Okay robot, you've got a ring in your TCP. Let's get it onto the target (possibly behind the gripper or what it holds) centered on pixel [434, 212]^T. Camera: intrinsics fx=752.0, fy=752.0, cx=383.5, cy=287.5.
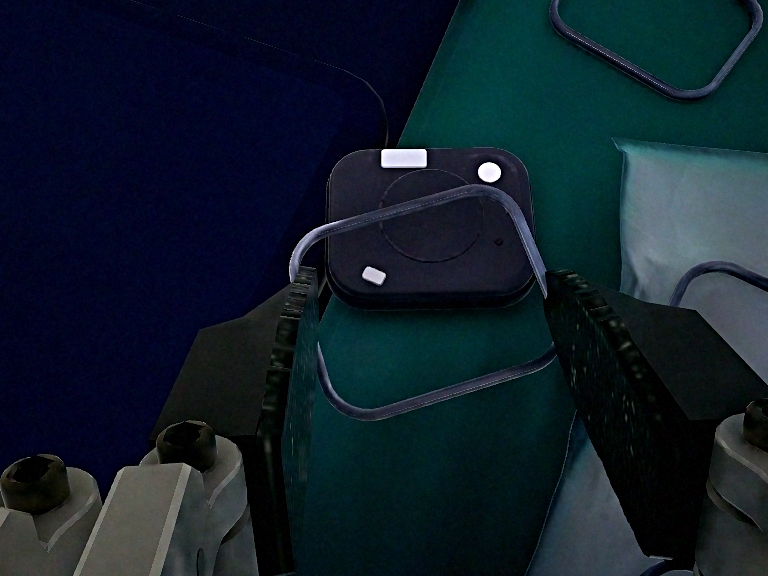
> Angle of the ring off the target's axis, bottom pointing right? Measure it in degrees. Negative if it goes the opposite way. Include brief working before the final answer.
Bottom at (425, 298)
10 mm back along its center line: (427, 277)
If it were straight, that would be at (427, 276)
The difference has a component of 0.4 px right
At about 6.13 px/mm, that's 0.4 / 6.13 = 0.1 mm
Its back end leans asin(0.1 / 10) = 1° that way, so its bottom points left
Answer: -1
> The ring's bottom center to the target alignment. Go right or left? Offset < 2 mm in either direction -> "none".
none
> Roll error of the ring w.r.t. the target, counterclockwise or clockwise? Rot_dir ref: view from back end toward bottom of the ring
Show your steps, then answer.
Across its bottom, its midline runs from (305, 333) to (540, 264)
Matched to the target, that would run from (301, 296) to (549, 300)
So it's rolled about 19° counterclockwise
Answer: counterclockwise
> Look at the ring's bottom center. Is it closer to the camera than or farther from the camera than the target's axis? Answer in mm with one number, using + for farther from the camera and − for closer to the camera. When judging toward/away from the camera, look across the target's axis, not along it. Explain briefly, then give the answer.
Bottom at (425, 298), target at (434, 212)
Gap along the axis ≈ 8.3 mm
Pushed straight on, it lands at (423, 314)
Its miss has a component of 102.5 px closer to the camera
Scale that way ≈ 4.77 px/mm
Offset = 102.5 / 4.77 = 21.5 mm
Answer: -21.5
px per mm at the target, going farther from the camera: 4.5
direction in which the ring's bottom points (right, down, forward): [0.01, 0.36, 0.93]
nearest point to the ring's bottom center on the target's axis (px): (436, 191)
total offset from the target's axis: 21.5 mm
